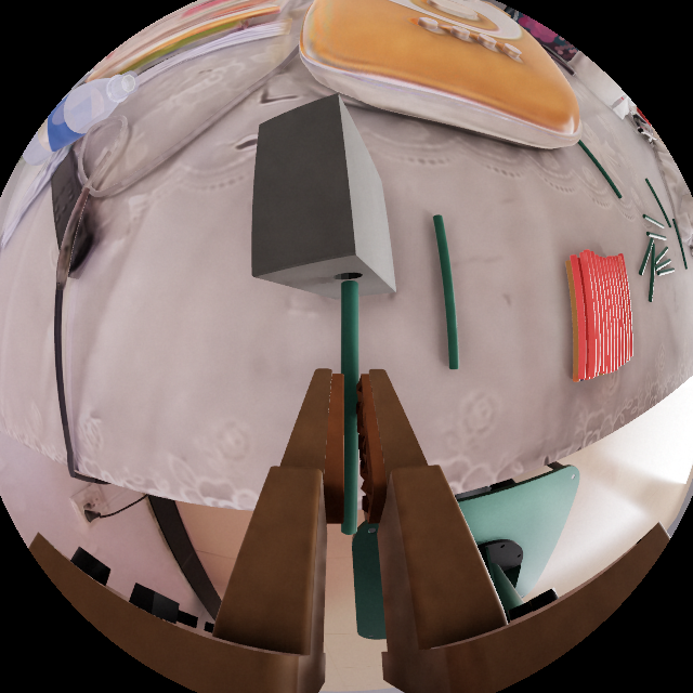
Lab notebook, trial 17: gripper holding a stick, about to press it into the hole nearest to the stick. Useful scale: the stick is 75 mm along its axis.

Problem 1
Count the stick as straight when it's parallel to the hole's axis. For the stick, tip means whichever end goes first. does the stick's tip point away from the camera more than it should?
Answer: yes

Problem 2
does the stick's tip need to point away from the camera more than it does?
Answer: no

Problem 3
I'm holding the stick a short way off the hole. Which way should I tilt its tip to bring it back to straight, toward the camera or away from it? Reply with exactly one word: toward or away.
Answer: toward

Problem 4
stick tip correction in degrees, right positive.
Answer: -4.5

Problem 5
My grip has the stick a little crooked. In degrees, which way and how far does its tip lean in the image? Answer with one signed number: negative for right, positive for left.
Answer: -4.5°

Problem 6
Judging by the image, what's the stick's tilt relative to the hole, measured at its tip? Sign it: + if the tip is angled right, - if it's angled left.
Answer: 4.5°
